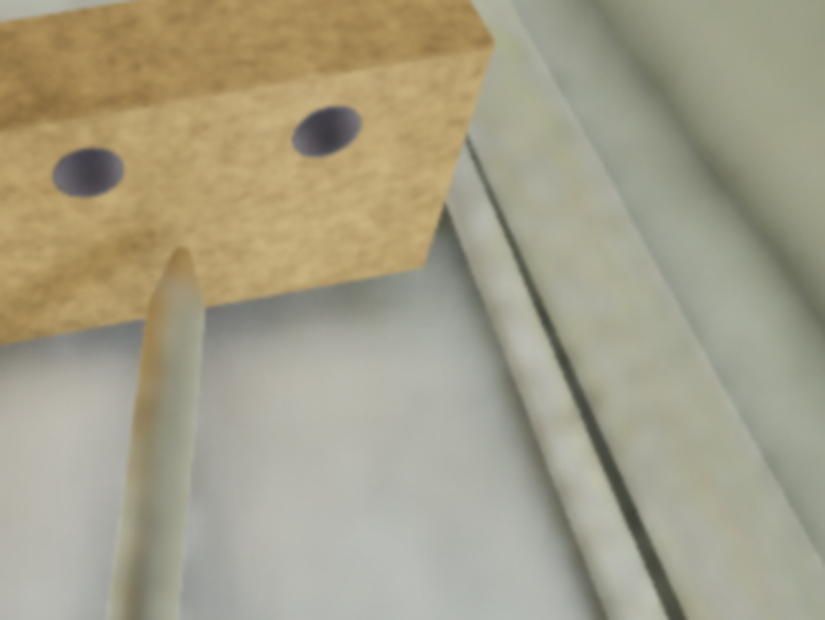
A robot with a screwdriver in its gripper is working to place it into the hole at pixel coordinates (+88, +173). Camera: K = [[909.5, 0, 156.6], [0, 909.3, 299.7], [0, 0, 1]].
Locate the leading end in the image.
(182, 252)
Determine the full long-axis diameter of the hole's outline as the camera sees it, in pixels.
66
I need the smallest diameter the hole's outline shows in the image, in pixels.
45
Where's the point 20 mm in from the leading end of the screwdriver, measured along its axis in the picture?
(166, 404)
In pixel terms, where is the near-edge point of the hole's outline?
(82, 150)
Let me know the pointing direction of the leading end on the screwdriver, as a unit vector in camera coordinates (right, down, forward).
[0.10, -0.81, 0.58]
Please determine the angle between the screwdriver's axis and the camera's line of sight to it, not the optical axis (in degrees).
52
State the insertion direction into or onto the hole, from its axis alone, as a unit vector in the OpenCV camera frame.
[-0.18, -0.81, 0.56]
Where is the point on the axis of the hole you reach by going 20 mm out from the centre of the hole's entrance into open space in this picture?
(116, 321)
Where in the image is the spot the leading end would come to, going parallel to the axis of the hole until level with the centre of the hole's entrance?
(171, 207)
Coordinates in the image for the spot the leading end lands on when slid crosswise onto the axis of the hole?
(97, 220)
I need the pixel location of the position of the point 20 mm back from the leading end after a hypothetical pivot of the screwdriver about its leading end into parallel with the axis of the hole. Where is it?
(220, 404)
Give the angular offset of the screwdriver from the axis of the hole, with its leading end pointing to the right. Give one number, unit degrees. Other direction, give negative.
+16
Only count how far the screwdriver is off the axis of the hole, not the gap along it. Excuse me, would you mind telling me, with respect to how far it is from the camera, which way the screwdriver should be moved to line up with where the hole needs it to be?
Nearer the camera
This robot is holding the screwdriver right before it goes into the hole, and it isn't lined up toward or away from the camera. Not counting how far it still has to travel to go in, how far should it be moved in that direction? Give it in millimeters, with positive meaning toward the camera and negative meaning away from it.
+9.0 mm
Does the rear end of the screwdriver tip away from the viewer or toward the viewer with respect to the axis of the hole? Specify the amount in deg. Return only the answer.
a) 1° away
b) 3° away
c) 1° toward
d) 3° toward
d
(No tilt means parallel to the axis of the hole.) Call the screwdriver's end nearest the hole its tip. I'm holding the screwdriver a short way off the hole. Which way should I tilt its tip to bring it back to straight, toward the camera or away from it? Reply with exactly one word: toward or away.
toward
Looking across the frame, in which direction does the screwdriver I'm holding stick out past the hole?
To the right.
